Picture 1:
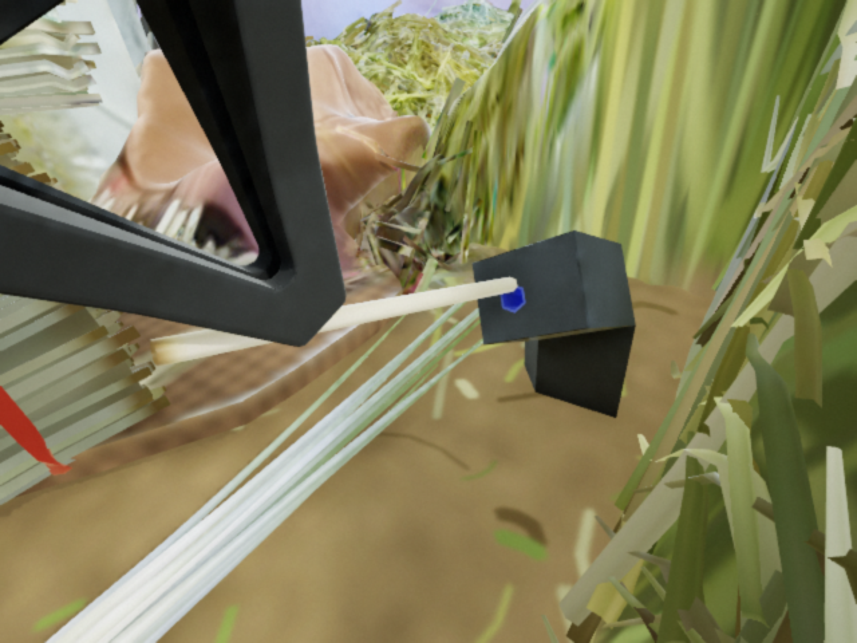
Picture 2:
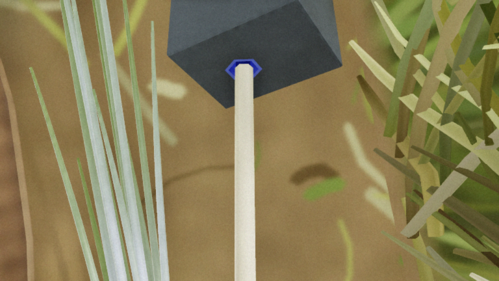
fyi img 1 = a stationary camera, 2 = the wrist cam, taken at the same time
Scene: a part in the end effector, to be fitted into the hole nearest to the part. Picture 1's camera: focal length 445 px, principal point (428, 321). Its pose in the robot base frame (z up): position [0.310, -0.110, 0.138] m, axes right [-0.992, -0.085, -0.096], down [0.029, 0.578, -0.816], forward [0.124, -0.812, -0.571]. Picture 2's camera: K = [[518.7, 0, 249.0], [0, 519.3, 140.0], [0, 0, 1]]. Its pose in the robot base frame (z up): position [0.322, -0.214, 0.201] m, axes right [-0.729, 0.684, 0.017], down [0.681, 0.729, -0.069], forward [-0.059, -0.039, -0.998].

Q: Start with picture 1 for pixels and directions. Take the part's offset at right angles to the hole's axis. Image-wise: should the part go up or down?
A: Down

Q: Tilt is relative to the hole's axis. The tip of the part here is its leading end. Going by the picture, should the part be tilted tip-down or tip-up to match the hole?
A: tip-down

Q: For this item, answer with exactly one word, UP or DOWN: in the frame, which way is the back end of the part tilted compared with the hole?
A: DOWN

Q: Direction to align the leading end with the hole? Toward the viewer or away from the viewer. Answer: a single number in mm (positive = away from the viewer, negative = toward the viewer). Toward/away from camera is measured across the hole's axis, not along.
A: +1

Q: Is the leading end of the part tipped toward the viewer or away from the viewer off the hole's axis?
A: toward

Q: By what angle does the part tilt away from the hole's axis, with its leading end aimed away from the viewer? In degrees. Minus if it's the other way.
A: -3.4
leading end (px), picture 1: (511, 284)
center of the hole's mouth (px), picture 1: (512, 298)
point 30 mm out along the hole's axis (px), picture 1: (452, 296)
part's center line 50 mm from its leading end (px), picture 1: (386, 308)
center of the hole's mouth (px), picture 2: (243, 69)
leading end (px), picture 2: (243, 67)
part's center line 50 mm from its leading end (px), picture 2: (245, 258)
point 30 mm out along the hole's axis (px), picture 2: (245, 164)
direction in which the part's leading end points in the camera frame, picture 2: [-0.01, -0.93, 0.37]
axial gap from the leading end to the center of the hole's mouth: 3 mm
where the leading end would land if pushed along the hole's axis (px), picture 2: (243, 58)
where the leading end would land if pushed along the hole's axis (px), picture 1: (517, 284)
